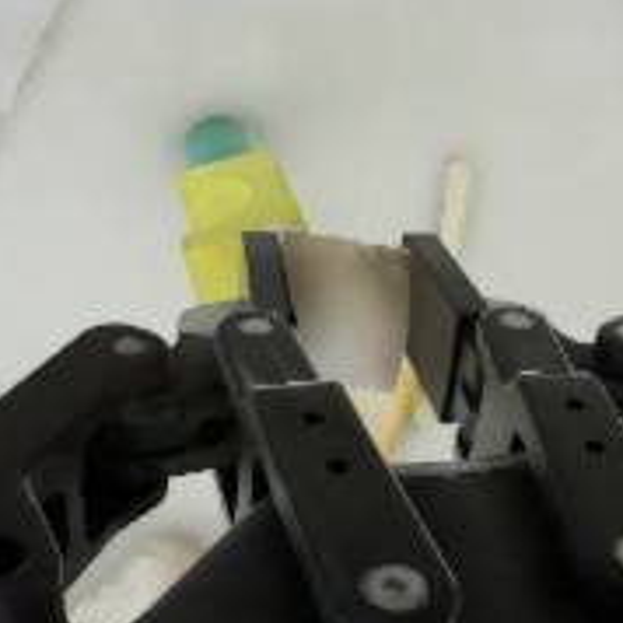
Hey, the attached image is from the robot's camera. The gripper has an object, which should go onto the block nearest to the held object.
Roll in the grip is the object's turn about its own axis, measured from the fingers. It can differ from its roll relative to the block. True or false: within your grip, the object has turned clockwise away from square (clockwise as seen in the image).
True

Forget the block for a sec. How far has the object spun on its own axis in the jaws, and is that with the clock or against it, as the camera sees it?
10 degrees with the clock

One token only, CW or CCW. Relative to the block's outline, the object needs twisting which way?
CCW

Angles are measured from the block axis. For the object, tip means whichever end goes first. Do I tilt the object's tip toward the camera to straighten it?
Yes.

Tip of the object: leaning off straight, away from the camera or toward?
Away

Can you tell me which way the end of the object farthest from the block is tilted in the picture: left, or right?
Right
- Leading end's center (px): (316, 295)
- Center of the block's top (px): (258, 290)
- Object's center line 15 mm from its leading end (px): (328, 304)
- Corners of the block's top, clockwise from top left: (180, 251), (306, 217), (332, 326), (213, 359)
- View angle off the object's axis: 12°
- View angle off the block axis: 27°
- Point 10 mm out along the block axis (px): (263, 310)
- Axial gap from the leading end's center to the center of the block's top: 8.1 mm
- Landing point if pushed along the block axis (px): (310, 280)
